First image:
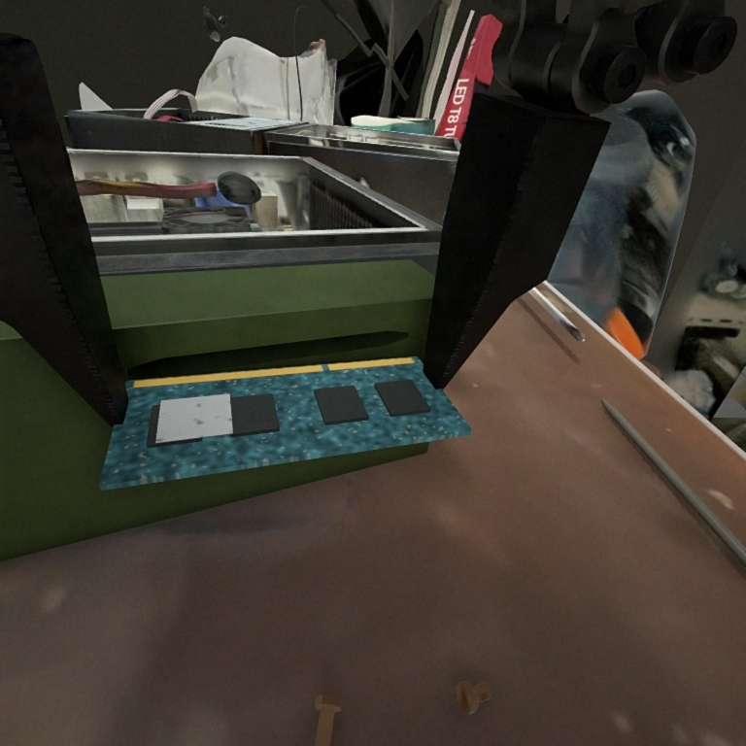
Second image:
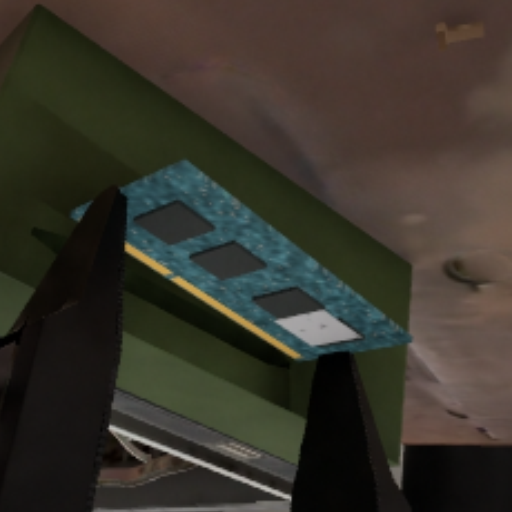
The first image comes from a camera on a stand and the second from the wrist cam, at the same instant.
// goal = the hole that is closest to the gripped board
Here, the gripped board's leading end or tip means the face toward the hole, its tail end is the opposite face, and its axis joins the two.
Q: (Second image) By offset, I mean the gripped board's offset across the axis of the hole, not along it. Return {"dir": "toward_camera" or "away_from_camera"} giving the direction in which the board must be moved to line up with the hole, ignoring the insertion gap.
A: {"dir": "toward_camera"}

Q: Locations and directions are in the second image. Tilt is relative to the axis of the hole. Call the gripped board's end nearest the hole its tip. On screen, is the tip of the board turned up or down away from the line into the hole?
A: up

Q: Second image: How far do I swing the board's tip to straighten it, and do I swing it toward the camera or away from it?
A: 5.1°, away from the camera

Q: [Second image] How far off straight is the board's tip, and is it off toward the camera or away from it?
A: 5.1°, toward the camera
